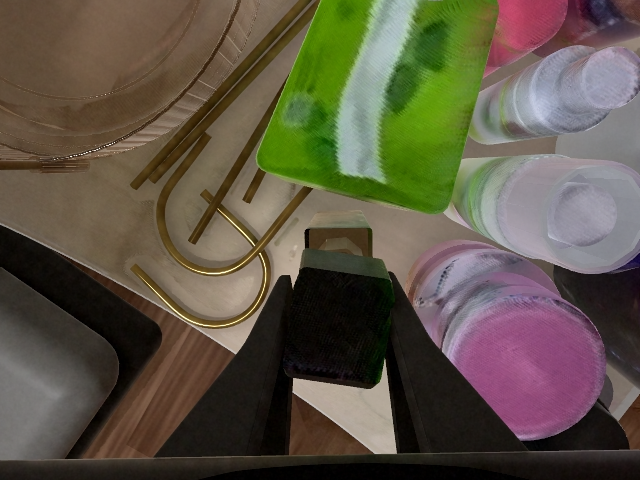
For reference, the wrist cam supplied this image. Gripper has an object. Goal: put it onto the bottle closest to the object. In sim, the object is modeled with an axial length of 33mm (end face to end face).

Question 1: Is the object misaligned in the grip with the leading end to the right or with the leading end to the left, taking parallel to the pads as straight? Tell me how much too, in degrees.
Left, 1°
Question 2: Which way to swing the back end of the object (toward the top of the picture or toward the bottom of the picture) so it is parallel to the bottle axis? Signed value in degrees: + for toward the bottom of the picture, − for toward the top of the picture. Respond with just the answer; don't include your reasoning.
+1
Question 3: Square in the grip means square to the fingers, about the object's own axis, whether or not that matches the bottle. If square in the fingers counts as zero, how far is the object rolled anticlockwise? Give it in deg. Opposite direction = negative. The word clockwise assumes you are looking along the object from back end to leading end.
-11
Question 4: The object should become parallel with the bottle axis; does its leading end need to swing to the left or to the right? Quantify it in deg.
Right, 1°
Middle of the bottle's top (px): [338, 275]
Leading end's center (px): [336, 298]
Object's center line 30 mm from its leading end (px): [337, 328]
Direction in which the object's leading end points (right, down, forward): [0.03, -0.15, 0.99]
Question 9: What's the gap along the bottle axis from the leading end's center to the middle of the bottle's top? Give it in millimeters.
Hard to tell when looking along the axis: roughly 25 to 45 mm. A side view would help.
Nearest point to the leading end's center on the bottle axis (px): [337, 299]
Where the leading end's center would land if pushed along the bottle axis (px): [337, 275]
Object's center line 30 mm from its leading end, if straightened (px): [335, 329]
